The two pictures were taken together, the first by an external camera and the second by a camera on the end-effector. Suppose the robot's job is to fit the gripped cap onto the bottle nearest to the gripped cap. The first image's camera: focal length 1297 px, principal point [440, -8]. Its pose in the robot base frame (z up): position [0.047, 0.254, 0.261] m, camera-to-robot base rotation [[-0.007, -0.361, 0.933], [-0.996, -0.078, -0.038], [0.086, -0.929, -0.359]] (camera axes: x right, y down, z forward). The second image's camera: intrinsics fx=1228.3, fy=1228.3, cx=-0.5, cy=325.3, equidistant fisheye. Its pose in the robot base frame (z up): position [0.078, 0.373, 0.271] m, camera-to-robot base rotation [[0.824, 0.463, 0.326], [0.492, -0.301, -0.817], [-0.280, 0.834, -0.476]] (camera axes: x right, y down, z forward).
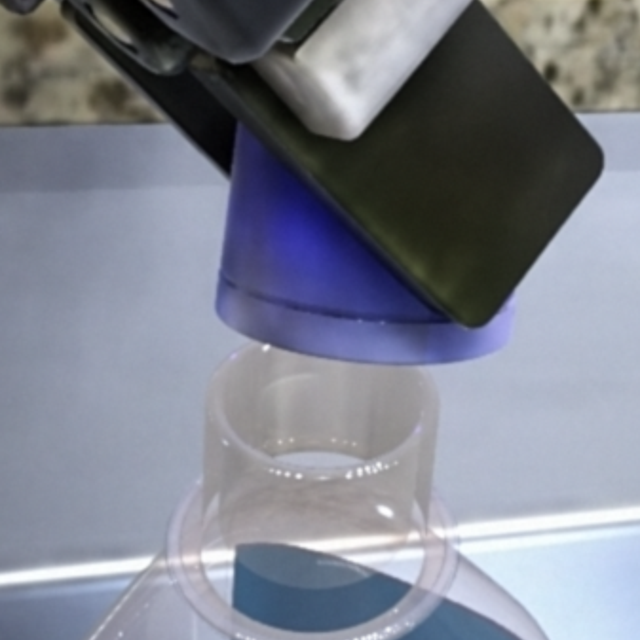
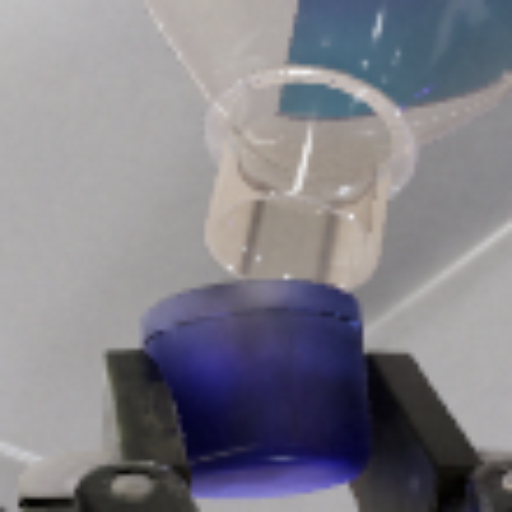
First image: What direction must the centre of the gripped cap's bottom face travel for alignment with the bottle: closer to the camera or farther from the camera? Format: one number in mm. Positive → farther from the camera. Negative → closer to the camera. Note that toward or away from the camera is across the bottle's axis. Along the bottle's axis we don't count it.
2.0

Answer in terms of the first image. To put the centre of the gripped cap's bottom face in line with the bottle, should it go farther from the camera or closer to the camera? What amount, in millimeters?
Farther, 2.0 mm

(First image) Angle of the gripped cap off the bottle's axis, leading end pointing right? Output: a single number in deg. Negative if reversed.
-2

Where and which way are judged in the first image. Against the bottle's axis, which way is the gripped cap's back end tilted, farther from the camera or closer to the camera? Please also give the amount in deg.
Farther, 20 degrees
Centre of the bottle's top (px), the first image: [323, 396]
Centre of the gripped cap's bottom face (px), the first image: [363, 319]
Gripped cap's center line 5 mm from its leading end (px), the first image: [368, 272]
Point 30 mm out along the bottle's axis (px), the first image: [339, 150]
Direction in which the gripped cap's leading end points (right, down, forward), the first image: [-0.11, 0.99, 0.01]
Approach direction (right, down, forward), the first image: [-0.09, 0.93, 0.36]
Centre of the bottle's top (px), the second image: [291, 246]
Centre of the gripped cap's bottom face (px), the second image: [250, 316]
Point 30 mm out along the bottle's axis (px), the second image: [254, 432]
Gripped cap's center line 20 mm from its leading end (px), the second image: [260, 458]
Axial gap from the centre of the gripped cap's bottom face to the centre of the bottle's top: 11.5 mm
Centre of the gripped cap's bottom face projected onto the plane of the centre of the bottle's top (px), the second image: [264, 248]
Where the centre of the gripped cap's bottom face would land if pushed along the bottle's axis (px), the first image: [356, 410]

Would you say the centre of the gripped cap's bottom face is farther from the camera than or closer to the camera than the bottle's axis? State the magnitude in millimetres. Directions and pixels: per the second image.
Farther, 1.9 mm

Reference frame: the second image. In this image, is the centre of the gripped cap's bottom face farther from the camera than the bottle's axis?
Yes
